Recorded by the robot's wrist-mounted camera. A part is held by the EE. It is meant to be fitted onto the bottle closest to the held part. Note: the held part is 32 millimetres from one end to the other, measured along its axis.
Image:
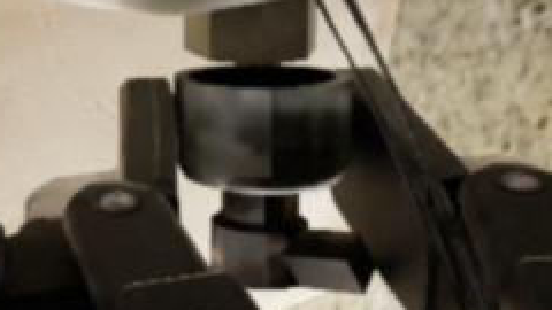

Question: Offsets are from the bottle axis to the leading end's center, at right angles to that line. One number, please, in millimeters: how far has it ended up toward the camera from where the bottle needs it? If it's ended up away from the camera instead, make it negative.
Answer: +5.5 mm
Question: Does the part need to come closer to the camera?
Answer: No.
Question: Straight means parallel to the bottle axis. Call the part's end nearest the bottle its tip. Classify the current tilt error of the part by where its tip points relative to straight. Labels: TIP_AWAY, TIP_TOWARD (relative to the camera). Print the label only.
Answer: TIP_AWAY
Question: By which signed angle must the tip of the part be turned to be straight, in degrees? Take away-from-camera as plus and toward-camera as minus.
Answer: -5°
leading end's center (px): [261, 71]
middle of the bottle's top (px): [249, 48]
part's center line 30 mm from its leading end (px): [258, 271]
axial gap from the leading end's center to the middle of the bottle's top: 2.1 mm
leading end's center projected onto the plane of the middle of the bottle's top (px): [261, 58]
